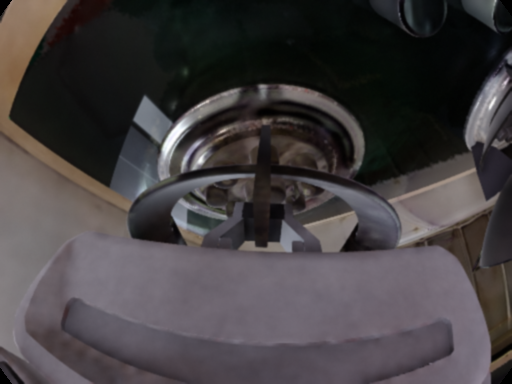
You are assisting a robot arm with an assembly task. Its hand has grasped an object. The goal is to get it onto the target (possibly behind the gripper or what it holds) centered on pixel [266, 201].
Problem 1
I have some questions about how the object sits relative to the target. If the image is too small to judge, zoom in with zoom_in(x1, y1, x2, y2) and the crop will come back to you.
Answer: zoom_in(140, 20, 430, 310)
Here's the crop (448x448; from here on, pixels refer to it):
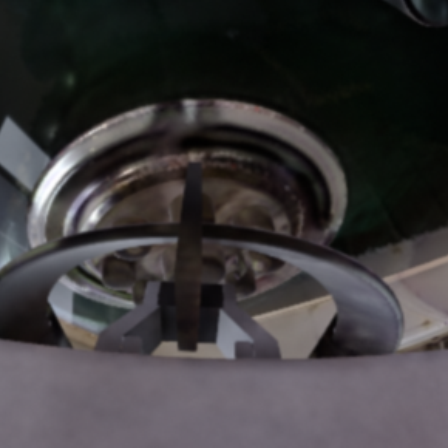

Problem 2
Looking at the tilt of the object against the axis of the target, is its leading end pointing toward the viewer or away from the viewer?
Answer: away

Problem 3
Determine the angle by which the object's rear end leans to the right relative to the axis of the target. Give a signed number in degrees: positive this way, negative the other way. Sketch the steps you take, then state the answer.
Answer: Leading end at [192, 310]
30 mm back along its center line: [190, 352]
If it were straight, that would be at [197, 354]
The difference has a component of 6.7 px to the left
At about 1.65 px/mm, that's 6.7 / 1.65 = 4.1 mm
Its rear end leans asin(4.1 / 30) = 8° that way, so its leading end points to the right
=> -8

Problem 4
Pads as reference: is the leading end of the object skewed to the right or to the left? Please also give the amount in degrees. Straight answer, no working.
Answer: 0°

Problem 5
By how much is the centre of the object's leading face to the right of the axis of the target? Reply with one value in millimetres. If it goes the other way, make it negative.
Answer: -5.2

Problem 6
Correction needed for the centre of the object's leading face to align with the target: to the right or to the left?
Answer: right
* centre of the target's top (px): [196, 279]
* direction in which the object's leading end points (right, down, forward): [0.06, -0.77, 0.63]
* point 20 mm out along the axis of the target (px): [199, 306]
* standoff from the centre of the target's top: 22.0 mm
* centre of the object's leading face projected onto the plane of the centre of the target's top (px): [188, 280]
